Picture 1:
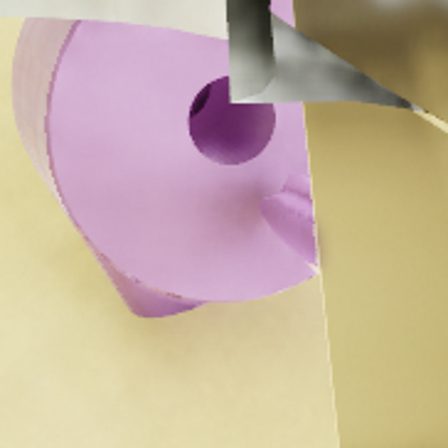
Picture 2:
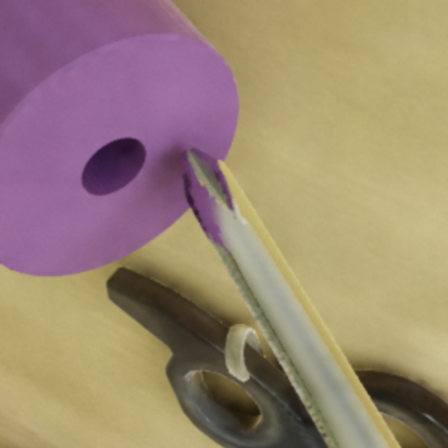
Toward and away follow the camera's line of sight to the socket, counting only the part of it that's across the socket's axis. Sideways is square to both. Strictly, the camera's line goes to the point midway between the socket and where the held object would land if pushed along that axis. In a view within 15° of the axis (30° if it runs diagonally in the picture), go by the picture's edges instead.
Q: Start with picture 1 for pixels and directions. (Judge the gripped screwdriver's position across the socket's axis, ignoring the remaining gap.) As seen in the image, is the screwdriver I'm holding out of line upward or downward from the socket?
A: downward
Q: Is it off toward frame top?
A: No
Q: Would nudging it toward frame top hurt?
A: No
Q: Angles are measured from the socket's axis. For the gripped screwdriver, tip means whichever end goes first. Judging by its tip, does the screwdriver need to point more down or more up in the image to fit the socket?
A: up
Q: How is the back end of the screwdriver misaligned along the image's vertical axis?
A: Tilted up
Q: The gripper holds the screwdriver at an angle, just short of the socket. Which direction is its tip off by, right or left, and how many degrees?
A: Right, 6 degrees
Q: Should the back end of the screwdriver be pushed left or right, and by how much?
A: Right, 6°
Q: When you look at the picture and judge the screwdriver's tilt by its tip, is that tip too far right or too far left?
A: The tip is too far right.
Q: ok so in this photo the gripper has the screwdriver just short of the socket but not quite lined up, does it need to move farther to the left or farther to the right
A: farther to the left
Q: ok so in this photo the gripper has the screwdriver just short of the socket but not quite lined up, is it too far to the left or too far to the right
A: too far to the right
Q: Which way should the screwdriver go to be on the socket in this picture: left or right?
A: left
